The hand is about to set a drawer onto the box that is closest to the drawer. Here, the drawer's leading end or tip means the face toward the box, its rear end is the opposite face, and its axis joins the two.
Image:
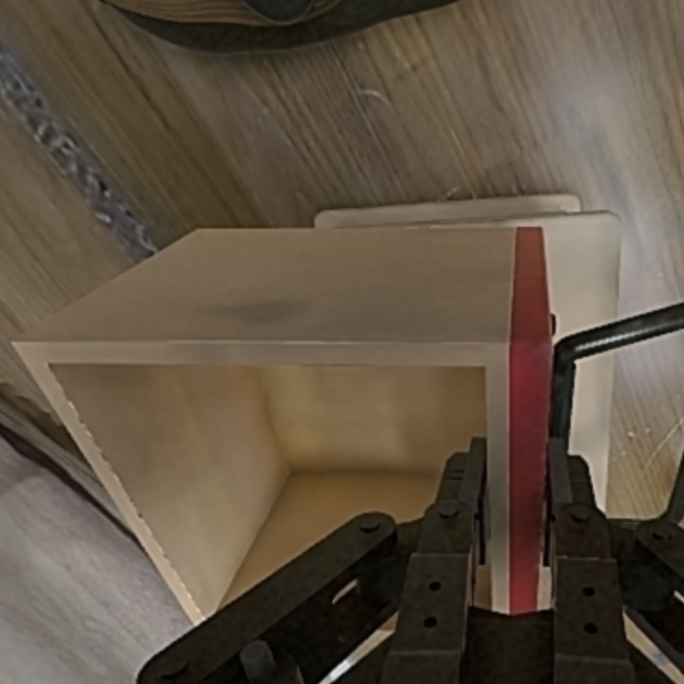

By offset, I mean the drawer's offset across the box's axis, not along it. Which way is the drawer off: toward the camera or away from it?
Toward the camera, 13.5 mm.
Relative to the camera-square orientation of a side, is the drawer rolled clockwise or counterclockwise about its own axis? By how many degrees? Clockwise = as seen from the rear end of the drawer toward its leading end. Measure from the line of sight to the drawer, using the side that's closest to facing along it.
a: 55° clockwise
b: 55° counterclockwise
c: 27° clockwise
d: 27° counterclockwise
d
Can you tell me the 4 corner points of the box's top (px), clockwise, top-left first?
(241, 238), (624, 210), (605, 521), (328, 540)
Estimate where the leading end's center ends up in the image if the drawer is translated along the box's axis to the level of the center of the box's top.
(396, 360)
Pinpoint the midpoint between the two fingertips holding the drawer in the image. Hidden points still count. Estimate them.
(516, 474)
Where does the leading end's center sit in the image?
(390, 374)
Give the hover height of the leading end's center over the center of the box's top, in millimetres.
18.1 mm
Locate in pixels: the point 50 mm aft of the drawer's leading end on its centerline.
(362, 446)
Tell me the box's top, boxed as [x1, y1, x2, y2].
[241, 210, 624, 540]
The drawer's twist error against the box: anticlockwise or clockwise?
The twist error is clockwise.
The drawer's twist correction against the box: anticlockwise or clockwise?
The twist correction is anticlockwise.
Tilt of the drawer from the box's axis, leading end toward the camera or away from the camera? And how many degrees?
Toward, 9°
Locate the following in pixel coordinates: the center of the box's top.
(452, 402)
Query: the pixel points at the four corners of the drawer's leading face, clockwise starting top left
(196, 227), (543, 226), (533, 482), (284, 477)
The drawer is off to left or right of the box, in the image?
Left
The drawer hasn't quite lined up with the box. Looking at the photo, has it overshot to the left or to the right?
It has overshot to the left.
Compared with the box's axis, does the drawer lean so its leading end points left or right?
Right
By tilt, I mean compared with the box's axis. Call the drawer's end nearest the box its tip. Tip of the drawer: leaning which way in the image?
Right
